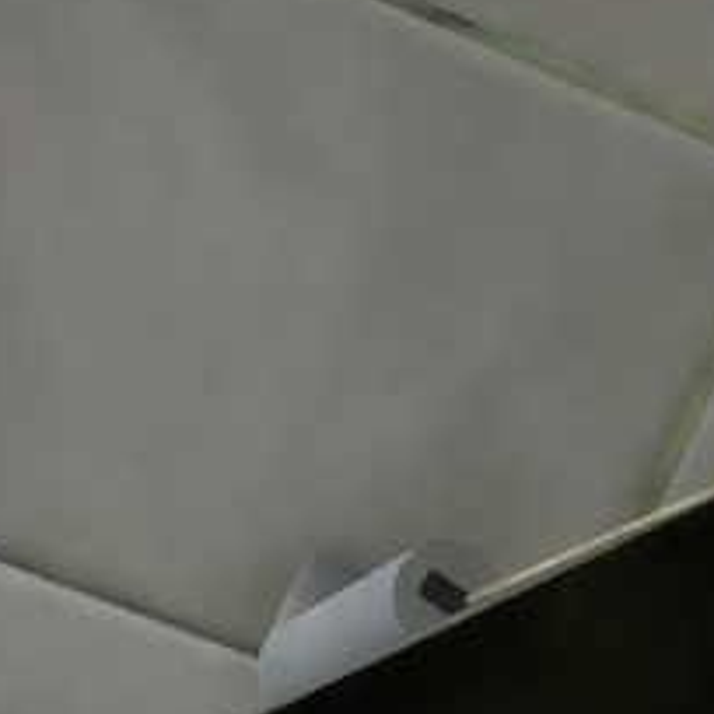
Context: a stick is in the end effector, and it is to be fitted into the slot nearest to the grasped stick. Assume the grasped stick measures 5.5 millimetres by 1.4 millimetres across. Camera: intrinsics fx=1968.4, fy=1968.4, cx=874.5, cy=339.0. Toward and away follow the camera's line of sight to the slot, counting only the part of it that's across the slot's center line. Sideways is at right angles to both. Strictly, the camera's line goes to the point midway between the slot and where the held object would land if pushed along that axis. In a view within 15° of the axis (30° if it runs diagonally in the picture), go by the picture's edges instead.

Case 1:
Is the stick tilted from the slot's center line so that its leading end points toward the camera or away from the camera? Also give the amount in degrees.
Can't tell exactly from this view: probably between 32° toward and 9° away. A closer look or another angle would help.

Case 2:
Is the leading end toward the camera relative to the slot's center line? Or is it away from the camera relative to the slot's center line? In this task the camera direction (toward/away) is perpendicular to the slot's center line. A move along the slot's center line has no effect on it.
away

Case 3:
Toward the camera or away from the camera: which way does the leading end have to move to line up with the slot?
toward
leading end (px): [487, 607]
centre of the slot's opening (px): [450, 598]
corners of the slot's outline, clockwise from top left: [431, 567], [483, 603], [469, 629], [415, 593]
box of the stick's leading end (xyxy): [465, 594, 507, 620]
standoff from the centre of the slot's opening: 3.3 mm
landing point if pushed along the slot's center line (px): [475, 612]
